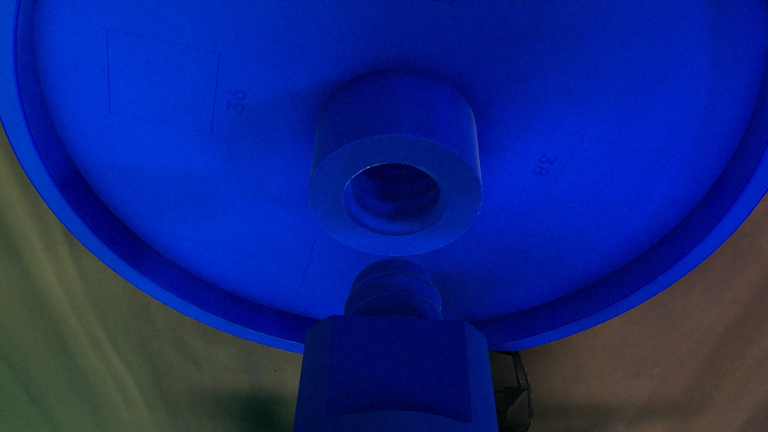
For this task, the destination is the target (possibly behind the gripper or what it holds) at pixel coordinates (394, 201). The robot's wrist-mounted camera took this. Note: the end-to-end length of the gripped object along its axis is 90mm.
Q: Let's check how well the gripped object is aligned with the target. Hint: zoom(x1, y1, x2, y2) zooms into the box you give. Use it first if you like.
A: zoom(210, 62, 580, 432)
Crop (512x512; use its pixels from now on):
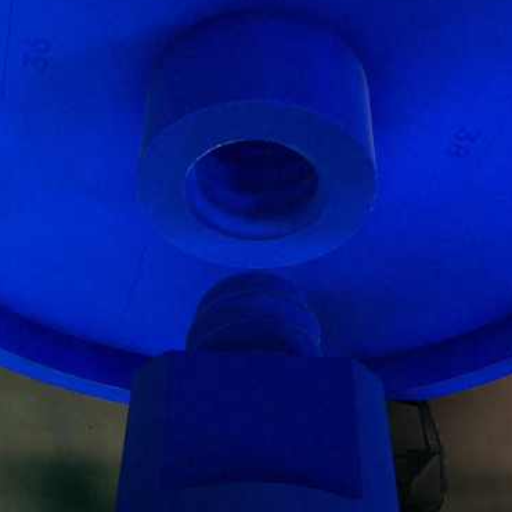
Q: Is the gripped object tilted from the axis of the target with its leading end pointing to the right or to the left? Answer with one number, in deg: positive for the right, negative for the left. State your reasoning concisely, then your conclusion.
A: Leading end at [254, 303]
30 mm back along its center line: [253, 452]
If it were straight, that would be at [251, 465]
The difference has a component of 1.8 px to the right
At about 6.82 px/mm, that's 1.8 / 6.82 = 0.3 mm
Its back end leans asin(0.3 / 30) = 1° that way, so its leading end points to the left
Answer: -1
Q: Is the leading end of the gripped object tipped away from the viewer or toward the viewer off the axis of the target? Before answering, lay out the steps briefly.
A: Leading end at [254, 303]
30 mm back along its center line: [253, 452]
If it were straight, that would be at [251, 465]
The difference has a component of 12.0 px toward the viewer
At about 3.37 px/mm, that's 12.0 / 3.37 = 3.6 mm
Its back end leans asin(3.6 / 30) = 7° that way, so its leading end points away from the viewer
Answer: away
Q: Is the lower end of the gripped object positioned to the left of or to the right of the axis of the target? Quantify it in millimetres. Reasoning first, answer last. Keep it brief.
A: Leading end at [254, 303], target at [255, 193]
Gap along the axis ≈ 21.5 mm
Pushed straight in, it lands at [255, 210]
Its miss has a component of 0.4 px to the right
Scale that way ≈ 5.49 px/mm
Offset = 0.4 / 5.49 = 0.1 mm
Answer: right, 0.1 mm
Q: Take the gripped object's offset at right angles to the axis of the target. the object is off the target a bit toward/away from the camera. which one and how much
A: away, 4.5 mm
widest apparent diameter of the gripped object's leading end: 105 px
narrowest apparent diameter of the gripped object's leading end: 73 px
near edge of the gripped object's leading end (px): [254, 265]
